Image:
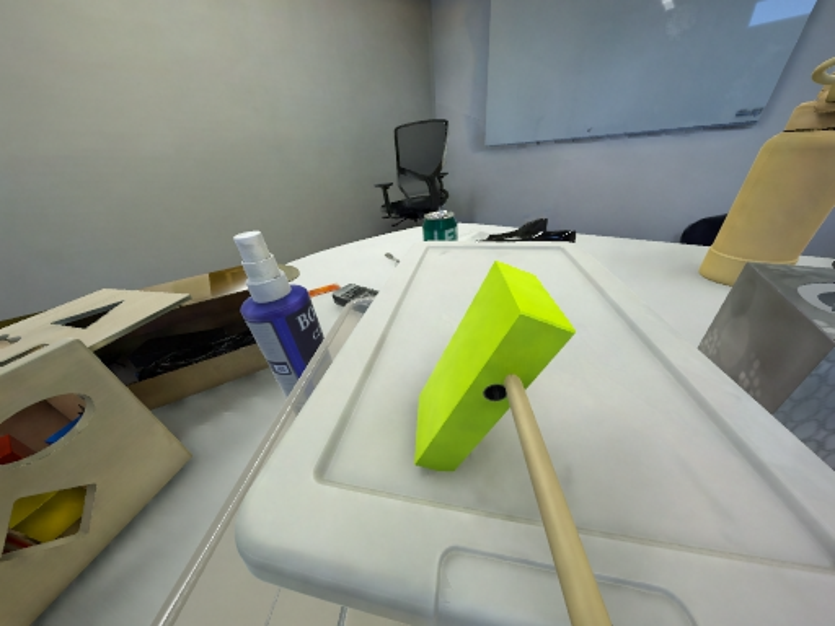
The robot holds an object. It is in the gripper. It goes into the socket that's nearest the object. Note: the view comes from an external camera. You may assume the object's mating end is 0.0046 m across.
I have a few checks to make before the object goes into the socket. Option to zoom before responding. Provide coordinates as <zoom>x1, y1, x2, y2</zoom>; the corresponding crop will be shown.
<zoom>420, 320, 590, 490</zoom>
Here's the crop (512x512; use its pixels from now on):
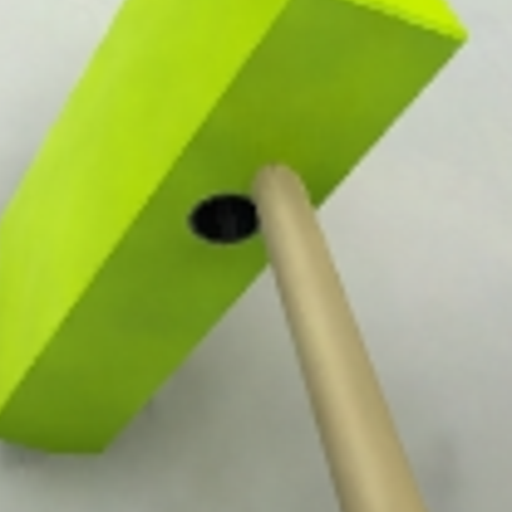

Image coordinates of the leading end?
[273, 176]

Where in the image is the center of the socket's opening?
[226, 219]

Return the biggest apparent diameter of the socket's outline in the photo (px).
68

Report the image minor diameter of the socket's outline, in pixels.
44

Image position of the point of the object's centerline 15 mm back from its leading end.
[321, 322]

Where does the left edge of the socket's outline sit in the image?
[193, 225]

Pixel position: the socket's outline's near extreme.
[220, 197]

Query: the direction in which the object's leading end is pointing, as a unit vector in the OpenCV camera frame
[0.07, -0.50, 0.86]

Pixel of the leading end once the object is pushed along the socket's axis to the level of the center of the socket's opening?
[269, 164]

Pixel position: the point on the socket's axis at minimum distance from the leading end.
[229, 232]

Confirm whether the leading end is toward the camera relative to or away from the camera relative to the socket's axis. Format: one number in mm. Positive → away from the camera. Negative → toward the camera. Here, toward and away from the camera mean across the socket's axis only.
-6

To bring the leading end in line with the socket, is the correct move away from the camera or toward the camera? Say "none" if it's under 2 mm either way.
Away

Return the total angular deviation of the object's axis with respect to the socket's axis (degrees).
3
